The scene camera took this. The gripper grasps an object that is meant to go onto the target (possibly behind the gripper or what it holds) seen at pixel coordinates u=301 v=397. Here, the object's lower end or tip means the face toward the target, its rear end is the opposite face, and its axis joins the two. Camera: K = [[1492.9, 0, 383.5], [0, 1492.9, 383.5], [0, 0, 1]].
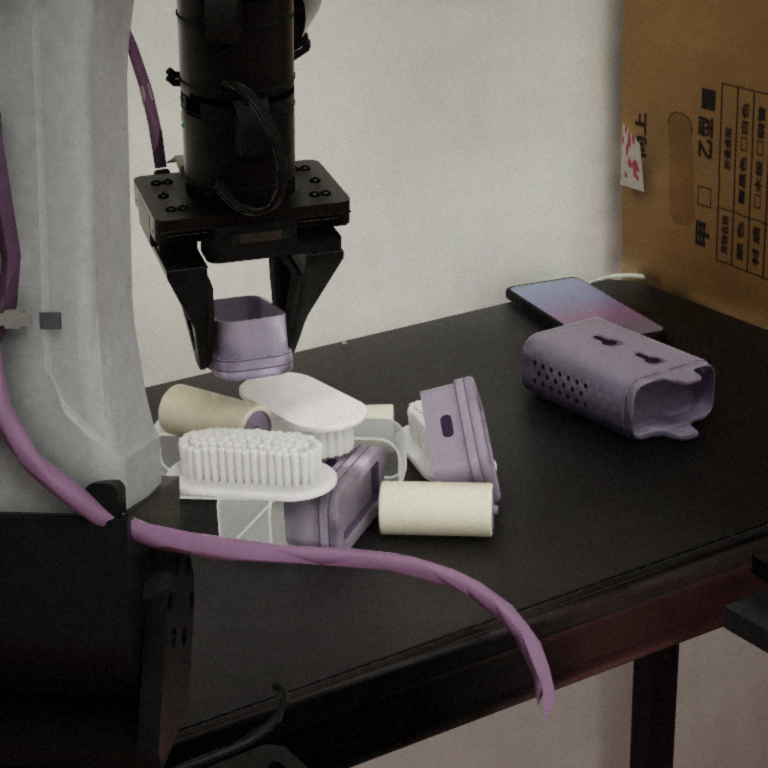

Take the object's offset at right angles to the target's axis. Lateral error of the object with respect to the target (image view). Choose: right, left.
Left
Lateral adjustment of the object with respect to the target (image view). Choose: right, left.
Right
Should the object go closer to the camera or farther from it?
Farther
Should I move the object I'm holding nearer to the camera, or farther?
I should move it farther.
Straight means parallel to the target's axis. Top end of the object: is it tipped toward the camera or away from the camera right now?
away
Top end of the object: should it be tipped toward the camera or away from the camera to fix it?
toward
